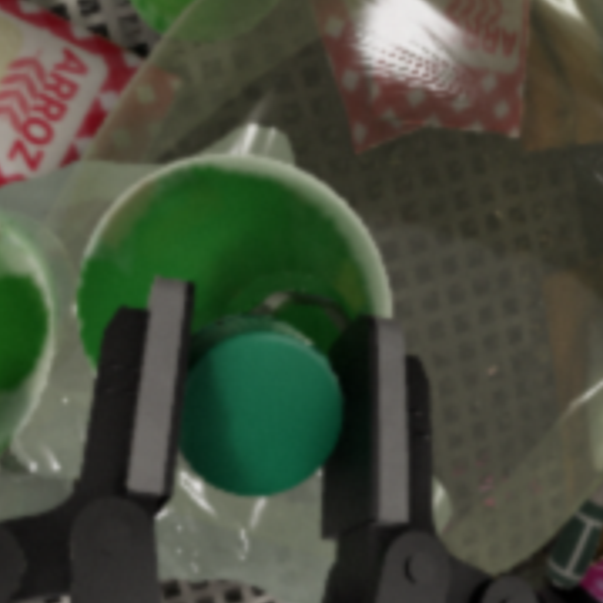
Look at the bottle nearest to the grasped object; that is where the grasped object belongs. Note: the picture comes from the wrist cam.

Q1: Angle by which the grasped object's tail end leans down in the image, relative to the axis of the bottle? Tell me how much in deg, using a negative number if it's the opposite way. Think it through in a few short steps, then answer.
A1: Leading end at [245, 393]
10 mm back along its center line: [254, 408]
If it were straight, that would be at [255, 406]
The difference has a component of 1.7 px down in the image
At about 5.41 px/mm, that's 1.7 / 5.41 = 0.3 mm
Its tail end leans asin(0.3 / 10) = 2° that way, so its leading end points up in the image
=> 2
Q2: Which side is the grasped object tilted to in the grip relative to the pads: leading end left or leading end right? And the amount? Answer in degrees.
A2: right, 1°
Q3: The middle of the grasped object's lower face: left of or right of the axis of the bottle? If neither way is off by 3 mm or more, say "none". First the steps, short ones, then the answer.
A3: Leading end at [245, 393], bottle at [306, 358]
Gap along the axis ≈ 4.9 mm
Pushed straight on, it lands at [241, 388]
Its miss has a component of 64.8 px left
Scale that way ≈ 4.86 px/mm
Offset = 64.8 / 4.86 = 13.3 mm
=> left
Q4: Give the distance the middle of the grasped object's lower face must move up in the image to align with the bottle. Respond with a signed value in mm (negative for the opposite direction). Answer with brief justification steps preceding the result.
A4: Leading end at [245, 393], bottle at [306, 358]
Gap along the axis ≈ 4.9 mm
Pushed straight on, it lands at [241, 388]
Its miss has a component of 29.1 px down in the image
Scale that way ≈ 4.9 px/mm
Offset = 29.1 / 4.9 = 5.9 mm
=> 5.9
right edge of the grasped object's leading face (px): [323, 392]
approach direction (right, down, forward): [-0.09, -0.23, 0.97]
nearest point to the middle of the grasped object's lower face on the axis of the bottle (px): [313, 362]
